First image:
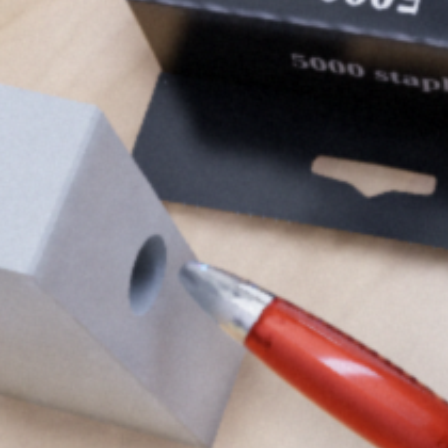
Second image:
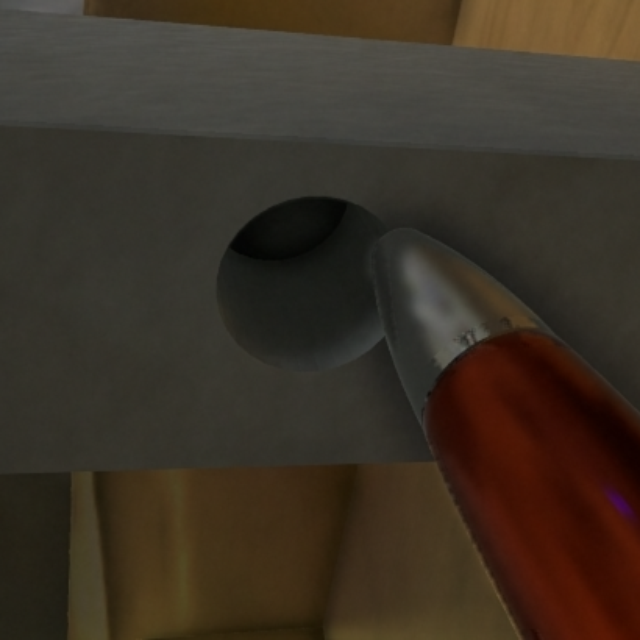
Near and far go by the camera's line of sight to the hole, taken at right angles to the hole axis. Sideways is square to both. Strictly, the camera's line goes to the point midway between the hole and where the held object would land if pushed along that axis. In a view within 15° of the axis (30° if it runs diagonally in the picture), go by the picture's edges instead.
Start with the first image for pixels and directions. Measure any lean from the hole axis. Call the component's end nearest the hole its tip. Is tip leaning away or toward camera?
toward
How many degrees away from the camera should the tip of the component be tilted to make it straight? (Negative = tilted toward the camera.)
10°
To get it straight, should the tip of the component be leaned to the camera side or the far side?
Lean it 10° to the far side.
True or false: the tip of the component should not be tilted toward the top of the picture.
True
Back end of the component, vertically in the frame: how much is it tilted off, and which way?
20°, down
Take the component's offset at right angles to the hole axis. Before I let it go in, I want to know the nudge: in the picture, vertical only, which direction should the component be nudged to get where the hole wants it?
Down
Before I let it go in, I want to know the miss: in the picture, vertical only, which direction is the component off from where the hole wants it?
Up
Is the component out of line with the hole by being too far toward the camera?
No
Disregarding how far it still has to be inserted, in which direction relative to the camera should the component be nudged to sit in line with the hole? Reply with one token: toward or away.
toward
